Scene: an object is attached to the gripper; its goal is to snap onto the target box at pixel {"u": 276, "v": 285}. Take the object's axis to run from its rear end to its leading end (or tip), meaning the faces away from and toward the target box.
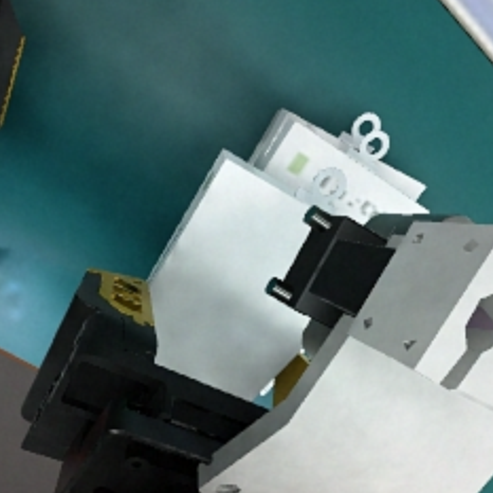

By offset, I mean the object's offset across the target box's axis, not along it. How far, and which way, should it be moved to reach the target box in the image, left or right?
31 mm right
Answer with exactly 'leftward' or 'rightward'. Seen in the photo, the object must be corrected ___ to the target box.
rightward
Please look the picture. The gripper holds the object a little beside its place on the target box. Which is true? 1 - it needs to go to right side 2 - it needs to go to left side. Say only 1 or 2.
1
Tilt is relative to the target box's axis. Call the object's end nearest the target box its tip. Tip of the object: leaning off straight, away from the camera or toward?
Toward
